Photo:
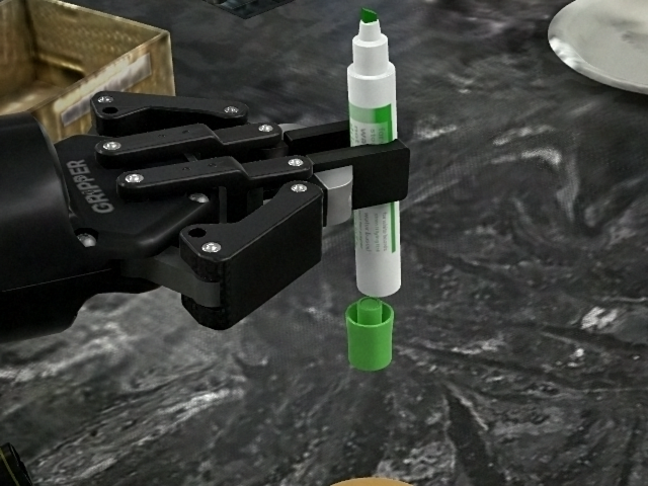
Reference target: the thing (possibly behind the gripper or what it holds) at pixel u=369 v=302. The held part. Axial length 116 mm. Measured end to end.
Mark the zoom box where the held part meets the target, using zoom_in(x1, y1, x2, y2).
zoom_in(330, 210, 460, 340)
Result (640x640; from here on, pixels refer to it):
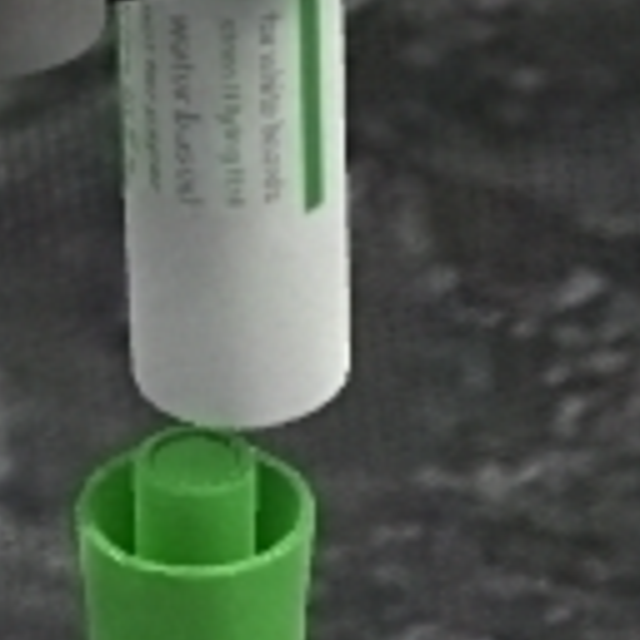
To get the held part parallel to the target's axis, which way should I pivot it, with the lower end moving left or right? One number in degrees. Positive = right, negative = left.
-1
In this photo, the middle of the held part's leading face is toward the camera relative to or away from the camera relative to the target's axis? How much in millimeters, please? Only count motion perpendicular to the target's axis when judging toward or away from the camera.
2.4 mm away
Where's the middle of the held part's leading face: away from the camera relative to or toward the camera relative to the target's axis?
Away
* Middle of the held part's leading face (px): x=241, y=372
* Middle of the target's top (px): x=194, y=456
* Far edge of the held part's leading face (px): x=240, y=312
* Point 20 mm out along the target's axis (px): x=191, y=245
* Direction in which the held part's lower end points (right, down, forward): [0.05, 0.84, 0.54]
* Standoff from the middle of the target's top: 6.3 mm
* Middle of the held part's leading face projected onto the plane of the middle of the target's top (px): x=242, y=437
